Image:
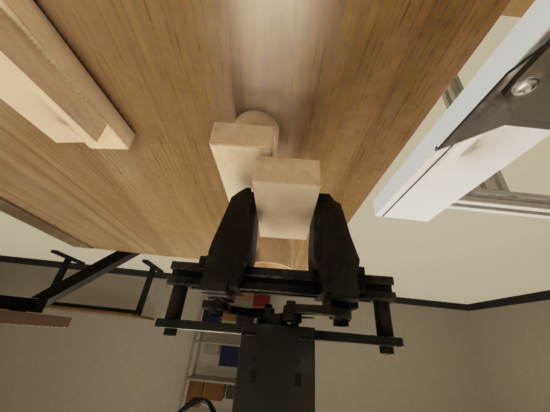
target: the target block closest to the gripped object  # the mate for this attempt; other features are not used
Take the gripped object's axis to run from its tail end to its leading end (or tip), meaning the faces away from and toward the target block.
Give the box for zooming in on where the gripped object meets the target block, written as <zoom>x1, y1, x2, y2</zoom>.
<zoom>110, 50, 410, 350</zoom>
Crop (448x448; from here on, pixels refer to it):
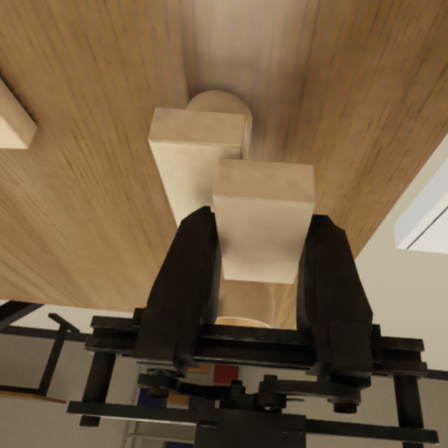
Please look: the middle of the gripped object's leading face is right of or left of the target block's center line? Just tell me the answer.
right
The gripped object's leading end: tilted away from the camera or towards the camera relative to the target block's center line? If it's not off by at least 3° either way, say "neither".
neither
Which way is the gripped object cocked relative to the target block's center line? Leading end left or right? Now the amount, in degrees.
1° left
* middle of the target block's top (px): (205, 199)
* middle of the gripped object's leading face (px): (262, 215)
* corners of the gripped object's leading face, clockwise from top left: (217, 157), (315, 162), (293, 254), (227, 250)
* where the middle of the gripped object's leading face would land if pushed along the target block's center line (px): (263, 205)
